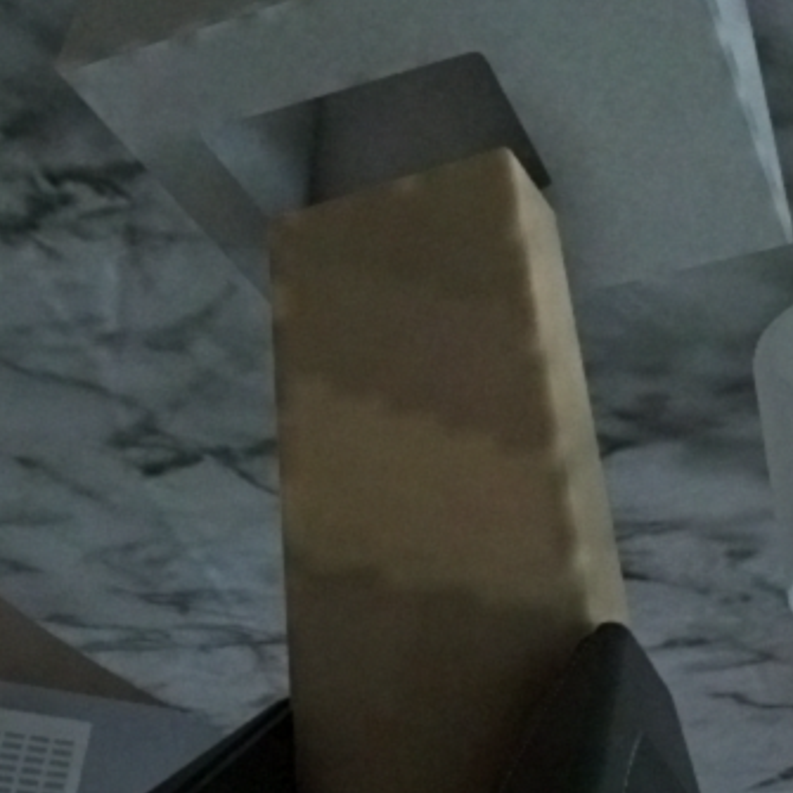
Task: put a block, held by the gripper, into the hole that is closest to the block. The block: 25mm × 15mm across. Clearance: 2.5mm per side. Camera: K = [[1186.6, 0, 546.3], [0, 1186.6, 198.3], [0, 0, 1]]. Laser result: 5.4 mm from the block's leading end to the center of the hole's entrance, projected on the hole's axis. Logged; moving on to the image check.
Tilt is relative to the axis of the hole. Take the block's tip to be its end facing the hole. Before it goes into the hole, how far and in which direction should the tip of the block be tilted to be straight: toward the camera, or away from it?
11° away from the camera
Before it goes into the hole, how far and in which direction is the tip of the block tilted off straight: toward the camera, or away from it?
11° toward the camera
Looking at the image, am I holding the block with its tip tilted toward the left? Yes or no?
Yes
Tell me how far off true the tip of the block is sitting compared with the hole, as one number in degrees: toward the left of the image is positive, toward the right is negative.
10°
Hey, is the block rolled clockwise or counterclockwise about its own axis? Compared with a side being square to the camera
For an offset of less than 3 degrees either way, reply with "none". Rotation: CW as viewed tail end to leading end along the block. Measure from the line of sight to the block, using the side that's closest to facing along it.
counterclockwise
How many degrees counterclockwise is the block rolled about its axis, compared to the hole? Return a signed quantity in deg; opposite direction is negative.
-1
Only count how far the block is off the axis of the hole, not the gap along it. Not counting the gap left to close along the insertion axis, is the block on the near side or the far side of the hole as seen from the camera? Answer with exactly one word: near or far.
far
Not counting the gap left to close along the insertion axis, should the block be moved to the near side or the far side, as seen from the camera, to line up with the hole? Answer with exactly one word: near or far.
near
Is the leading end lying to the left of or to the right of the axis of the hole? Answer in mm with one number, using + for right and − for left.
3.8
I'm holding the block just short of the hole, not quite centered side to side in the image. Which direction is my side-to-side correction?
Leftward.
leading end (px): (414,213)
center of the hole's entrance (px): (380,159)
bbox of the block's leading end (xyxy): [263, 141, 555, 275]
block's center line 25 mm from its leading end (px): (443,457)
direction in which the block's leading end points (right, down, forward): [-0.16, -0.86, 0.49]
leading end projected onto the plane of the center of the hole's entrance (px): (417,173)
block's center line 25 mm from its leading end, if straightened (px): (398,436)
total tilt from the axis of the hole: 14 degrees
